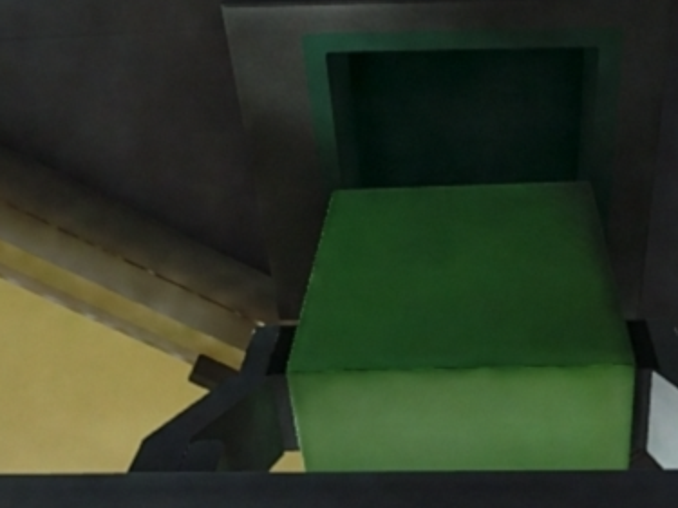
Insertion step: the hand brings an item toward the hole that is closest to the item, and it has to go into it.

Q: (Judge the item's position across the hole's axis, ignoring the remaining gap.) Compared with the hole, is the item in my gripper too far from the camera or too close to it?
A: It's too far from the camera.

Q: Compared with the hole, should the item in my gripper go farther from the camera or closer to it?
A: It should go closer to the camera.

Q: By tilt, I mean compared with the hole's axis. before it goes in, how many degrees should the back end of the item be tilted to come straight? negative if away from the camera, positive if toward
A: -4.1°

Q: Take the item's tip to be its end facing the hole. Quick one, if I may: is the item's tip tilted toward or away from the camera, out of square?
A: Away

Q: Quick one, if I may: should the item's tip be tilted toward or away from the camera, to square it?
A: Toward

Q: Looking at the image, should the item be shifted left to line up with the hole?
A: Yes

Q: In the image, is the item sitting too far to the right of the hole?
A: Yes
